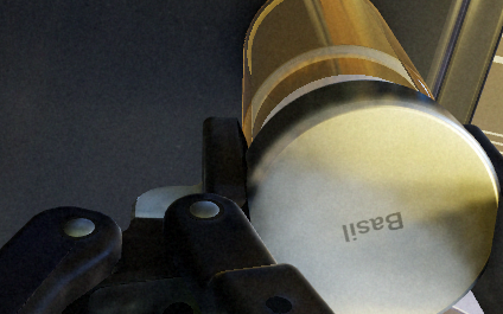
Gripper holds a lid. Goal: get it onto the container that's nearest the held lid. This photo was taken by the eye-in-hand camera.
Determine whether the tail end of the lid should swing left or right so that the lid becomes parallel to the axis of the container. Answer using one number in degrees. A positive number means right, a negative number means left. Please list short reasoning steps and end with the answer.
Leading end at (356, 193)
10 mm back along its center line: (368, 218)
If it were straight, that would be at (363, 219)
The difference has a component of 5.0 px right
At about 5.91 px/mm, that's 5.0 / 5.91 = 0.8 mm
Its tail end leans asin(0.8 / 10) = 5° that way, so its leading end points left
So: -5
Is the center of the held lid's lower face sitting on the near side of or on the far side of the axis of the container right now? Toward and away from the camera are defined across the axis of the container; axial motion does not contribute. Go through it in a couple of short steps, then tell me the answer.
Leading end at (356, 193), container at (341, 143)
Gap along the axis ≈ 28.3 mm
Pushed straight on, it lands at (339, 135)
Its miss has a component of 8.2 px to the near side
Scale that way ≈ 4.25 px/mm
Offset = 8.2 / 4.25 = 1.9 mm
So: Near side
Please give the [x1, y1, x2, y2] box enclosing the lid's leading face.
[236, 78, 477, 299]
